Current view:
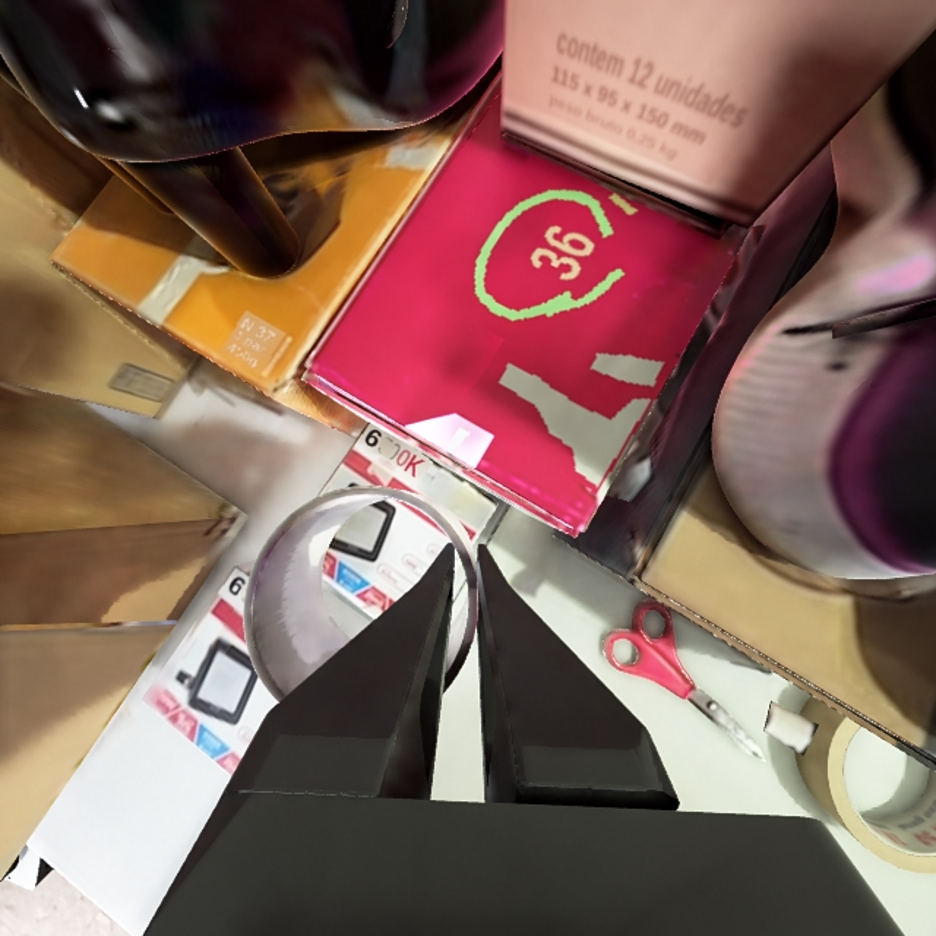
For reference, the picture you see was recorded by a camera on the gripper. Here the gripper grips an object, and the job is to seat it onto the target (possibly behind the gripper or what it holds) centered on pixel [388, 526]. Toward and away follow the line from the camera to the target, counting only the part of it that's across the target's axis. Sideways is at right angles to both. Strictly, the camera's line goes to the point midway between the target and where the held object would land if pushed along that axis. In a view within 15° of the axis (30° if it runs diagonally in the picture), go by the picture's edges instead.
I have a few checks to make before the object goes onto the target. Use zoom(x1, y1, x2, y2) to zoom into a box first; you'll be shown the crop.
zoom(190, 330, 630, 770)
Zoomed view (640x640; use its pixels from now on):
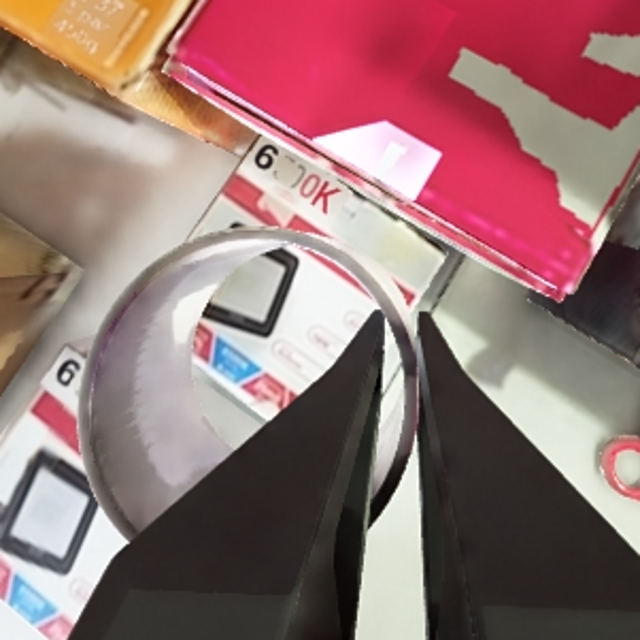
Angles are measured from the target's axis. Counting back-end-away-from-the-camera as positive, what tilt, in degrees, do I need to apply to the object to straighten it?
2 degrees
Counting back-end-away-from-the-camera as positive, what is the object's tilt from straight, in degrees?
-2 degrees
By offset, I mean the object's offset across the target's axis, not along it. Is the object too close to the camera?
Yes.
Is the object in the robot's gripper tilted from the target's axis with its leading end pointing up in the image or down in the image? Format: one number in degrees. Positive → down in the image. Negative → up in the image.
1
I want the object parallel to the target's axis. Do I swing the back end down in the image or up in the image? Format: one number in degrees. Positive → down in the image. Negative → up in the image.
1
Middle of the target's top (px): (288, 285)
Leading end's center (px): (299, 352)
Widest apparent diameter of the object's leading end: 246 px
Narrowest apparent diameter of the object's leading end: 231 px
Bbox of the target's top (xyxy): [127, 127, 451, 460]
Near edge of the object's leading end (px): (402, 295)
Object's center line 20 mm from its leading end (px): (280, 369)
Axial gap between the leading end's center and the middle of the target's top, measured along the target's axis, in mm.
Unclear at this size: probably 32 to 52 mm. A closer look would help.
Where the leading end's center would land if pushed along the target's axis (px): (328, 326)
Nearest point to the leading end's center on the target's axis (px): (247, 298)
